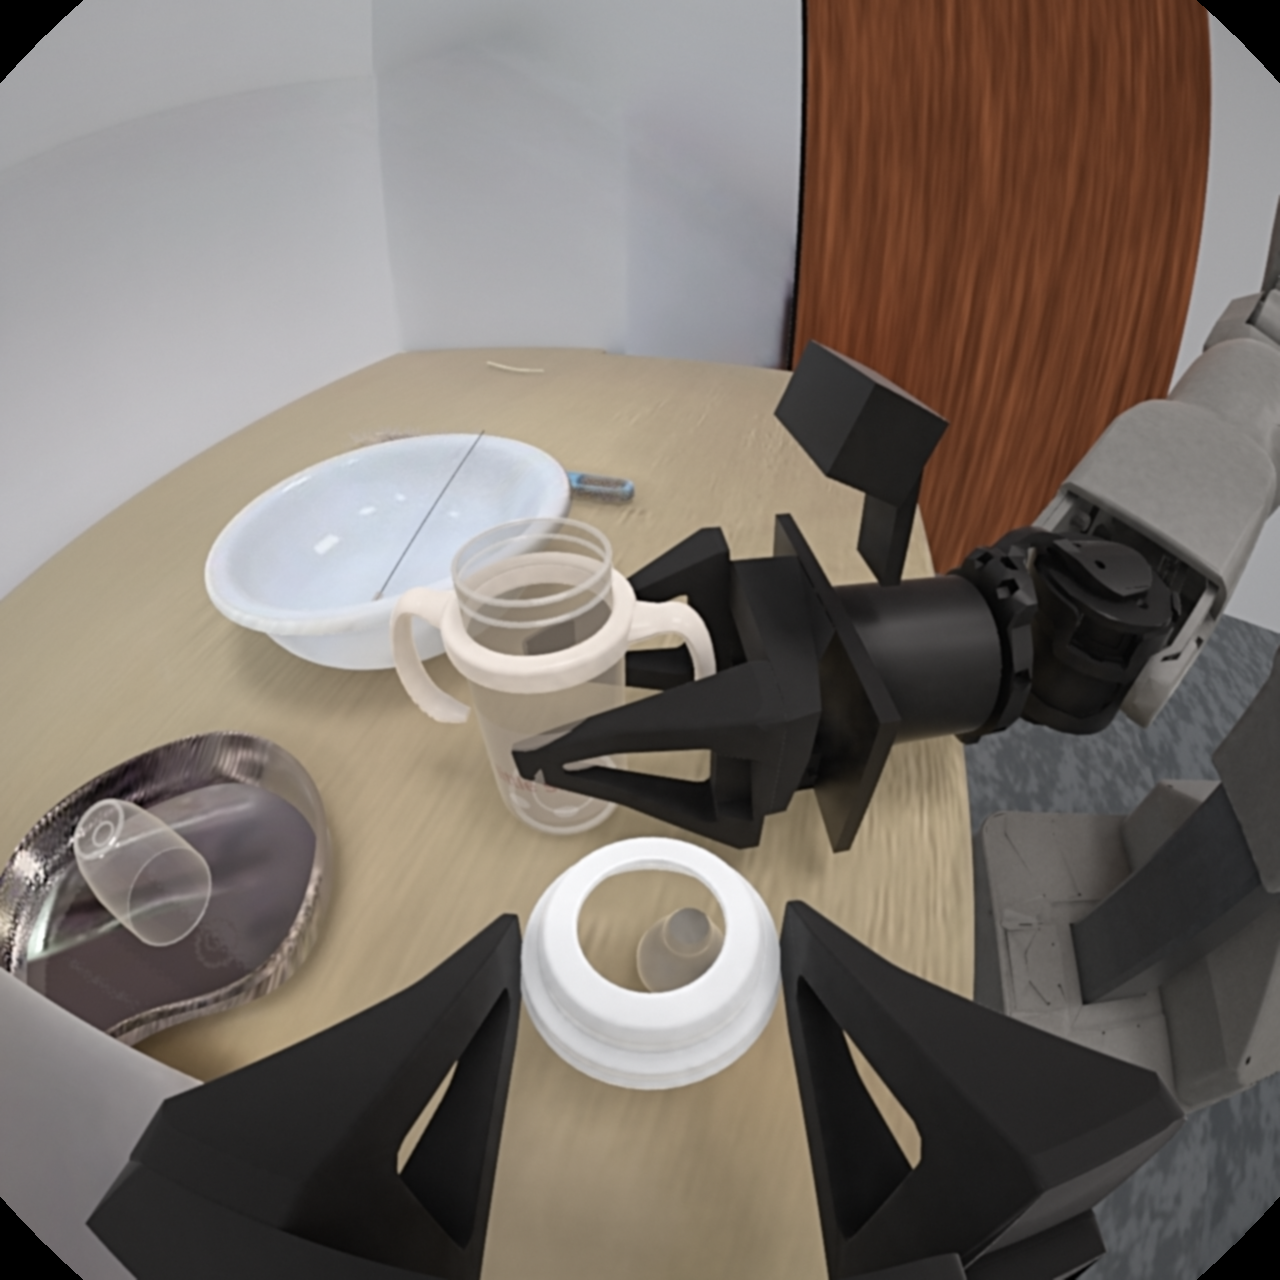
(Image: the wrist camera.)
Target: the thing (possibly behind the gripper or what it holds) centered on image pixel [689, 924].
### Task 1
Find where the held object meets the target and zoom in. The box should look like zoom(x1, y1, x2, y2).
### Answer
zoom(430, 750, 820, 1140)
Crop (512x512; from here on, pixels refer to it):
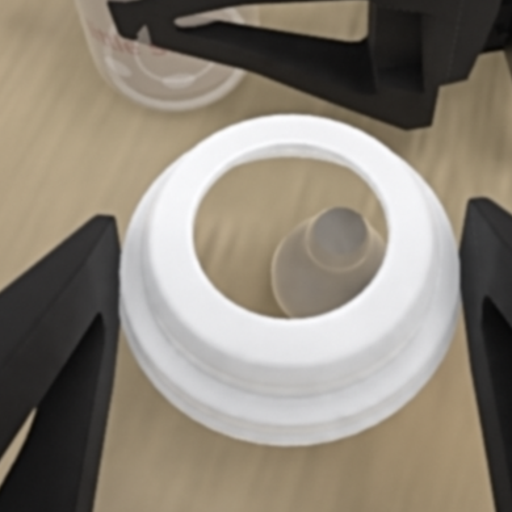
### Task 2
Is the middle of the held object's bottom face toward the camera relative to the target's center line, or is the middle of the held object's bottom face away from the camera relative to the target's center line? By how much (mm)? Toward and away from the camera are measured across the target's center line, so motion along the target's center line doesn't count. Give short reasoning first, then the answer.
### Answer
Bottom at [289, 284], target at [340, 229]
Gap along the axis ≈ 16.1 mm
Pushed straight on, it lands at [288, 311]
Its miss has a component of 88.5 px toward the camera
Scale that way ≈ 5.18 px/mm
Offset = 88.5 / 5.18 = 17.1 mm
Final answer: toward, 17.1 mm
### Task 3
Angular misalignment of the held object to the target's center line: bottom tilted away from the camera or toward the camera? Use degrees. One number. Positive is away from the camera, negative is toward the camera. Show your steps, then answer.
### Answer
Bottom at [289, 284]
20 mm back along its center line: [291, 237]
If it were straight, that would be at [291, 239]
The difference has a component of 1.9 px away from the camera
At about 6.92 px/mm, that's 1.9 / 6.92 = 0.3 mm
Its top leans asin(0.3 / 20) = 1° that way, so its bottom points toward the camera
Final answer: -1
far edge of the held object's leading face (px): [310, 143]
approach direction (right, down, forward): [0.00, 0.76, 0.65]
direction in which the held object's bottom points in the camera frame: [0.00, 0.77, 0.64]
